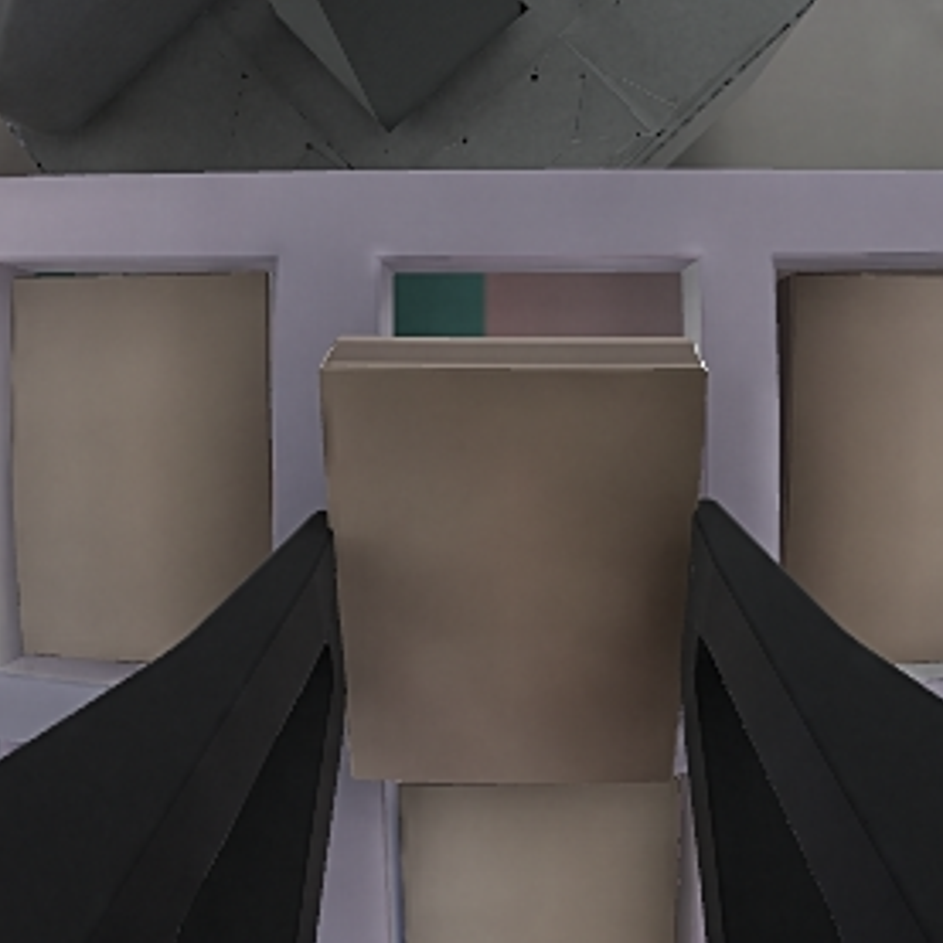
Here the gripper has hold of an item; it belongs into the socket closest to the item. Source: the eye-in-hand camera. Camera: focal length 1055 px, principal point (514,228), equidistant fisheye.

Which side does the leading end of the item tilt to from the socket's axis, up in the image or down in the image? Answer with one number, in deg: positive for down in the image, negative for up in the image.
-21
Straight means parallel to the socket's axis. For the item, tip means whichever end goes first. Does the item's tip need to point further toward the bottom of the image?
Yes
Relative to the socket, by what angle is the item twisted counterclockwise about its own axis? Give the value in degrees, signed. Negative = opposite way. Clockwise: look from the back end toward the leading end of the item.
-1
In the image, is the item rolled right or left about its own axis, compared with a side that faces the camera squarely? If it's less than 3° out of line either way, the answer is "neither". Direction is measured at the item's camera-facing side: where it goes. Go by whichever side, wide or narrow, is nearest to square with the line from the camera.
neither
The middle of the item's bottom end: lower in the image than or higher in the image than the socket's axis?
lower
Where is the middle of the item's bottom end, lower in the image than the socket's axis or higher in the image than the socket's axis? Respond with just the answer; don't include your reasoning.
lower
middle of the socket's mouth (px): (541,486)
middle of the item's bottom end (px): (513,556)
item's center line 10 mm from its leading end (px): (512,603)
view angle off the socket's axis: 5°
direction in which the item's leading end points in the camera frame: [0.01, -0.21, 0.98]
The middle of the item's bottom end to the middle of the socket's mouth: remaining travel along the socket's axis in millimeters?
Unclear from nearly end-on: about 1 to 15 mm. A side view would help.
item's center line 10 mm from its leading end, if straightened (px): (513,571)
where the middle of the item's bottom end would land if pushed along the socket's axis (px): (513,543)
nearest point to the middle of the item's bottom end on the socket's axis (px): (544,495)
